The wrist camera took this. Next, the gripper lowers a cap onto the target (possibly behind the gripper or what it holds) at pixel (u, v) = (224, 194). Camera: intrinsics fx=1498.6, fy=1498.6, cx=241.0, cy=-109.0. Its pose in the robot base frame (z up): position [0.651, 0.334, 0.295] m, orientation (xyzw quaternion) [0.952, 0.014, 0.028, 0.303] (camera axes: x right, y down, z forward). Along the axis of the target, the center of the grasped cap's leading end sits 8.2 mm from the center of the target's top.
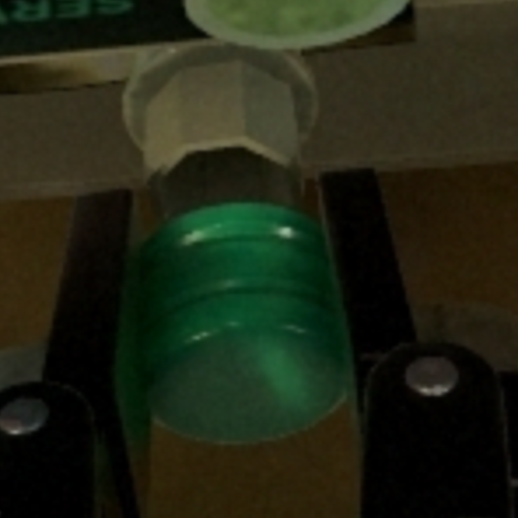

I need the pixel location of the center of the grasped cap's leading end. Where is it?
(235, 264)
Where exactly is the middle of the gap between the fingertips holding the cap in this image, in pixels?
(235, 245)
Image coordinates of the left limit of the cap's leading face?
(130, 271)
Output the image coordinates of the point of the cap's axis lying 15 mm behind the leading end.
(243, 375)
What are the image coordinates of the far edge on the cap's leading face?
(238, 323)
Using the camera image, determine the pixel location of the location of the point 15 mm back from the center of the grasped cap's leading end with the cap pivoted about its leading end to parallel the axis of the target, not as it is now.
(240, 367)
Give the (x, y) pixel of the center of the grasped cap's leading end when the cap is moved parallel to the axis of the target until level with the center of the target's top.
(232, 213)
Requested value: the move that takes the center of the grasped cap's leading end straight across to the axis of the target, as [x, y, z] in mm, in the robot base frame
[-1.2, 3.4, 0.0]
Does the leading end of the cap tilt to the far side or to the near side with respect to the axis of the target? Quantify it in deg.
near side, 6°
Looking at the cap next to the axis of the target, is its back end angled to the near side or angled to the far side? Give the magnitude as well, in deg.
far side, 6°
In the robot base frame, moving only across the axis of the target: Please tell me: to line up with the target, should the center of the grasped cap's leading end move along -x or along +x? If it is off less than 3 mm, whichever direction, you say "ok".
ok
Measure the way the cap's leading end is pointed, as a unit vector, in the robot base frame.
[-0.03, 0.09, -1.00]
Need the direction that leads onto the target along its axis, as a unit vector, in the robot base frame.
[0.00, 0.00, -1.00]
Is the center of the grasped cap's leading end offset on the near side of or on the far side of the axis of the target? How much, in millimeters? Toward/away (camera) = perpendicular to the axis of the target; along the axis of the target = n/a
far side, 3 mm
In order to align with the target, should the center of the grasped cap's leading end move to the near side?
yes
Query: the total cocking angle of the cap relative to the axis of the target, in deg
6°
